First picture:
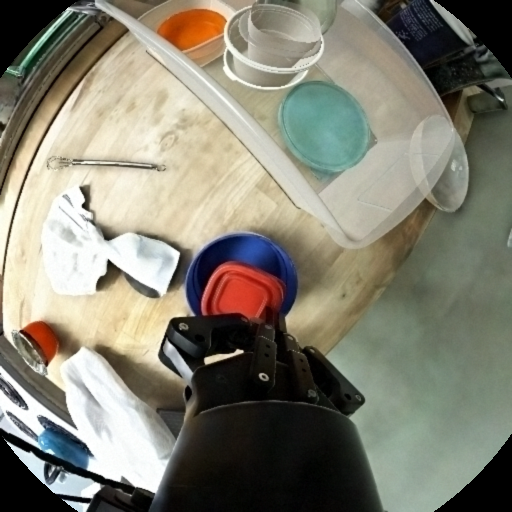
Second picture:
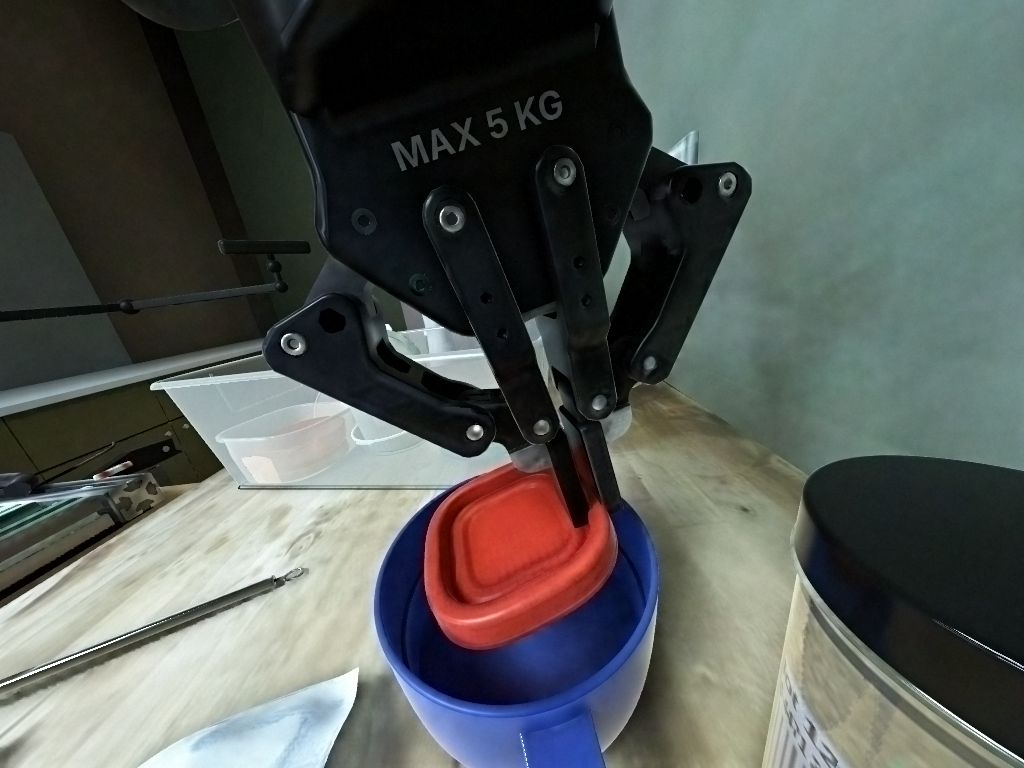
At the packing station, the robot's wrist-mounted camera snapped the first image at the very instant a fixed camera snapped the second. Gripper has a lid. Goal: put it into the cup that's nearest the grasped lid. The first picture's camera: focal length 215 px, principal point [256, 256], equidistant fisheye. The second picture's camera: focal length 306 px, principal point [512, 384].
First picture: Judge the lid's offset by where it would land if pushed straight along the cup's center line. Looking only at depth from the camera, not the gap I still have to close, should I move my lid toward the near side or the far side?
Toward the near side.
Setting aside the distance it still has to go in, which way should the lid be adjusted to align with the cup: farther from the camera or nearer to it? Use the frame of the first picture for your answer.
Nearer
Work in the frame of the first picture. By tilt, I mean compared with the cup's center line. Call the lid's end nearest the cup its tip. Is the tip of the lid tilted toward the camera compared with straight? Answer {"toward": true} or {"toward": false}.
{"toward": false}
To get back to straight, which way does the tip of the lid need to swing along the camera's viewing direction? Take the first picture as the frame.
Toward the camera
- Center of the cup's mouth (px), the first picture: [242, 291]
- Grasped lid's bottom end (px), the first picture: [243, 299]
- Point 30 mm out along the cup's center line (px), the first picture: [245, 306]
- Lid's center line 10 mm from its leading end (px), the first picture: [242, 304]
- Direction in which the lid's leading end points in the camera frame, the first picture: [0.06, -0.18, 0.98]
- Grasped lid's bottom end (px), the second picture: [519, 531]
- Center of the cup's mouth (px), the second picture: [513, 540]
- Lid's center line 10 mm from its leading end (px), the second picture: [510, 512]
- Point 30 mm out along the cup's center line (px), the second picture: [502, 477]
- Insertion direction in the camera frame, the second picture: [0.14, 0.94, 0.30]
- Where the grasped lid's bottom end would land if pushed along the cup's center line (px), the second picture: [521, 546]
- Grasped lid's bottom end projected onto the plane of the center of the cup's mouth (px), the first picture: [243, 296]
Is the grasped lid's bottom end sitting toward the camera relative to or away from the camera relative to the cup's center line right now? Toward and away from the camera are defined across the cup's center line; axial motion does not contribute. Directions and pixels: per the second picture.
Toward
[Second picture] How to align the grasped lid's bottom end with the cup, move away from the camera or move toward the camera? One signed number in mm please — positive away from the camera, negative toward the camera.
+4
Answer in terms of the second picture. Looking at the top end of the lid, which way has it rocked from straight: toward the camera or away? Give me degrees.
Toward the camera, 2°
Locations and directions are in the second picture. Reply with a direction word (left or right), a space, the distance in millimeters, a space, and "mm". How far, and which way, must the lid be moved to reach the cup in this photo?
left 3 mm
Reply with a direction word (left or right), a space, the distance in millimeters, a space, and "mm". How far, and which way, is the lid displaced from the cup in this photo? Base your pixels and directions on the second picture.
right 3 mm
